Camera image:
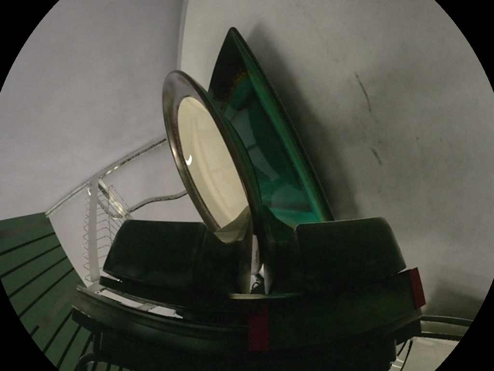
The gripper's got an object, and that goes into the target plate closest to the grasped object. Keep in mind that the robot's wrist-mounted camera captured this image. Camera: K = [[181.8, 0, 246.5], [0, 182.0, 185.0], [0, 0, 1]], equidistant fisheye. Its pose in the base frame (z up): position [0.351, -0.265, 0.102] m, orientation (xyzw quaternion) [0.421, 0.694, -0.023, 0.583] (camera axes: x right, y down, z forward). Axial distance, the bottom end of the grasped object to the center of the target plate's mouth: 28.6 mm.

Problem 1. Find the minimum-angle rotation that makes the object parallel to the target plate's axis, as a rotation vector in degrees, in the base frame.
[1, 7, 0]
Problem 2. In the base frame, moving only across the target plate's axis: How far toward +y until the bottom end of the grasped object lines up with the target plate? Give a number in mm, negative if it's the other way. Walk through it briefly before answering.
Move toward the bottom of the picture ≈ 16.2 mm, along [0.64, 0.77, 0.00]
Move away from the viewer ≈ -6.1 mm, along [0.77, -0.64, 0.00]
y: 16.2 × 0.77 + -6.1 × -0.64 = 16.4 mm
=> 16.4
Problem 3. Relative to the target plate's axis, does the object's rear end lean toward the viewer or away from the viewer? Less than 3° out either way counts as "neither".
toward
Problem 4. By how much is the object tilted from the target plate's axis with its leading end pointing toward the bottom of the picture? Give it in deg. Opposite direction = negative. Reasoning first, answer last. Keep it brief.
Leading end at (221, 170)
30 mm back along its center line: (196, 180)
If it were straight, that would be at (197, 182)
The difference has a component of 1.6 px toward the top of the picture
At about 0.93 px/mm, that's 1.6 / 0.93 = 1.7 mm
Its rear end leans asin(1.7 / 30) = 3° that way, so its leading end points toward the bottom of the picture
=> 3
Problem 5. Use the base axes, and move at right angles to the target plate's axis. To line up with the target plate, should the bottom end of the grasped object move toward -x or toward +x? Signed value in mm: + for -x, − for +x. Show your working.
Move toward the bottom of the picture ≈ 16.2 mm, along [0.64, 0.77, 0.00]
Move away from the viewer ≈ -6.1 mm, along [0.77, -0.64, 0.00]
x: 16.2 × 0.64 + -6.1 × 0.77 = 5.7 mm
=> -5.7
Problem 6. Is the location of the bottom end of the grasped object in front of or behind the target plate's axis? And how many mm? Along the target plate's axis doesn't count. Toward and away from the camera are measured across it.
Unclear from this view: probably between 5.0 mm in front and 8.0 mm behind. I'd look again from closer, or from another side.
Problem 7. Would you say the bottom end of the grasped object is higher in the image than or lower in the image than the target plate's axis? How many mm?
higher, 16.2 mm
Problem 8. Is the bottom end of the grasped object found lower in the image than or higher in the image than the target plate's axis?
higher
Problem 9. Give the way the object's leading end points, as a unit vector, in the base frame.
[0.11, -0.02, -0.99]
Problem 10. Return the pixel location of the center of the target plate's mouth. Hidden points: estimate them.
(250, 171)
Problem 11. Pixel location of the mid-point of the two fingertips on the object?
(256, 201)
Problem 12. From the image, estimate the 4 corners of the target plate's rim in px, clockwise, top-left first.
(238, 43), (340, 263), (255, 227), (204, 125)
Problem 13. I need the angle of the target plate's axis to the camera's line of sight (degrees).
68°
